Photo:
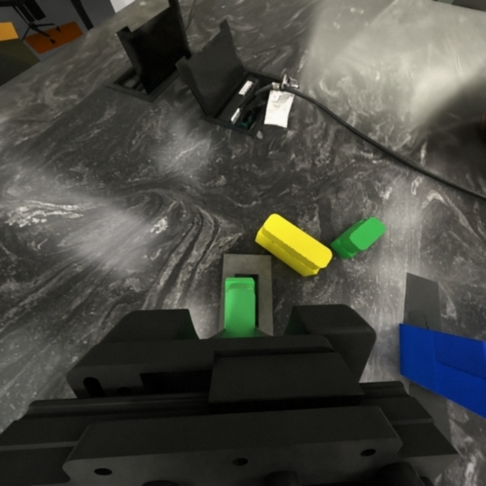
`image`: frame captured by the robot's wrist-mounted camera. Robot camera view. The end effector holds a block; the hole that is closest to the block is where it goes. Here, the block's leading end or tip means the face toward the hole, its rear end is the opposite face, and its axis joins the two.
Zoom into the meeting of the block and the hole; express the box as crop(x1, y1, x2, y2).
crop(180, 260, 290, 370)
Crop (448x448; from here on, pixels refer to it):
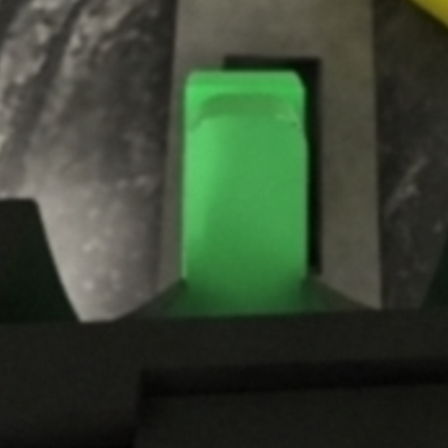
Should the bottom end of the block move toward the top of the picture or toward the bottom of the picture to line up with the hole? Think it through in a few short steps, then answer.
Leading end at (242, 179), hole at (269, 159)
Gap along the axis ≈ 16.5 mm
Pushed straight in, it lands at (242, 174)
Its miss has a component of 14.7 px toward the bottom of the picture
Scale that way ≈ 3.35 px/mm
Offset = 14.7 / 3.35 = 4.4 mm
So: Up
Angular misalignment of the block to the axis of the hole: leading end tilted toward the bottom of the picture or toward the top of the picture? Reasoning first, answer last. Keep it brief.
Leading end at (242, 179)
30 mm back along its center line: (245, 228)
If it were straight, that would be at (242, 192)
The difference has a component of 37.2 px toward the bottom of the picture
At about 4.5 px/mm, that's 37.2 / 4.5 = 8.3 mm
Its rear end leans asin(8.3 / 30) = 16° that way, so its leading end points toward the top of the picture
So: Up
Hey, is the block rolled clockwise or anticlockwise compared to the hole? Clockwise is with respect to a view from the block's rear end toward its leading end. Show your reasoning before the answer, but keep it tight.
Across its leading end, its midline runs from (188, 180) to (295, 179)
Matched to the hole, that would run from (188, 178) to (295, 180)
So it's rolled about 2° anticlockwise
So: Anticlockwise
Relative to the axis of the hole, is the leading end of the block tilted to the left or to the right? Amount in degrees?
1° left
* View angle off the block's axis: 21°
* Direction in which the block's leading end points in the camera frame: [-0.05, 0.03, 1.00]
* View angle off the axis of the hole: 5°
